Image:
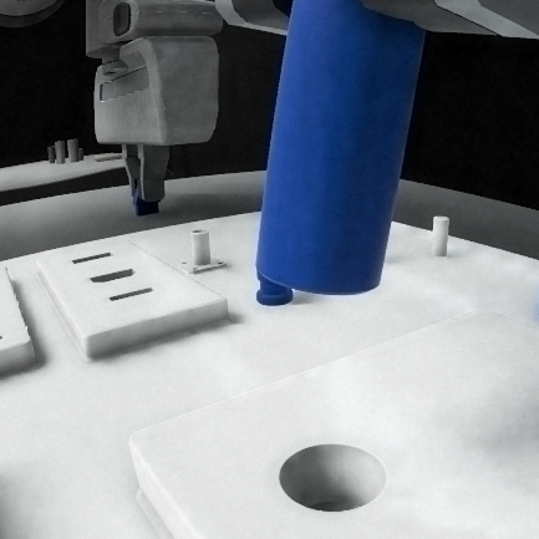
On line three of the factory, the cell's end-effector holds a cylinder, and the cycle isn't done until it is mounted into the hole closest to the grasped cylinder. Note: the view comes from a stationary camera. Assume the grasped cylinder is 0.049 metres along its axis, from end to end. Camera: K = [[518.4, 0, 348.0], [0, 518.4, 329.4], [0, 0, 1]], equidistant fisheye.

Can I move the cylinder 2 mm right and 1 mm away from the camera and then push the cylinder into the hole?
No. Tilt the cylinder's back end 8.4° left, pivoting on its leading end. Then make that move, and push it straight in.
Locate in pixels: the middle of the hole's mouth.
(333, 474)
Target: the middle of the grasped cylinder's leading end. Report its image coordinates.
(317, 274)
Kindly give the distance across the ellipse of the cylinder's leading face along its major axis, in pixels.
125
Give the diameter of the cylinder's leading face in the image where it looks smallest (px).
36
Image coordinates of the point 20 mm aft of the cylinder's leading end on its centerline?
(342, 118)
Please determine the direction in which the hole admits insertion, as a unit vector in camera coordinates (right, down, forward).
[-0.02, 0.92, 0.40]
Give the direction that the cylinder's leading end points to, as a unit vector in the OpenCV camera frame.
[-0.16, 0.91, 0.38]
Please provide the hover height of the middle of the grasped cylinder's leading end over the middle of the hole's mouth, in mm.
33
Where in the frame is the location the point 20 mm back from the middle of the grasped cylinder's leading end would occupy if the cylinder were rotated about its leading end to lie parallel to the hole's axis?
(317, 116)
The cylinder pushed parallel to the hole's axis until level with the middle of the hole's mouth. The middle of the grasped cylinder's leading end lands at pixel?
(320, 476)
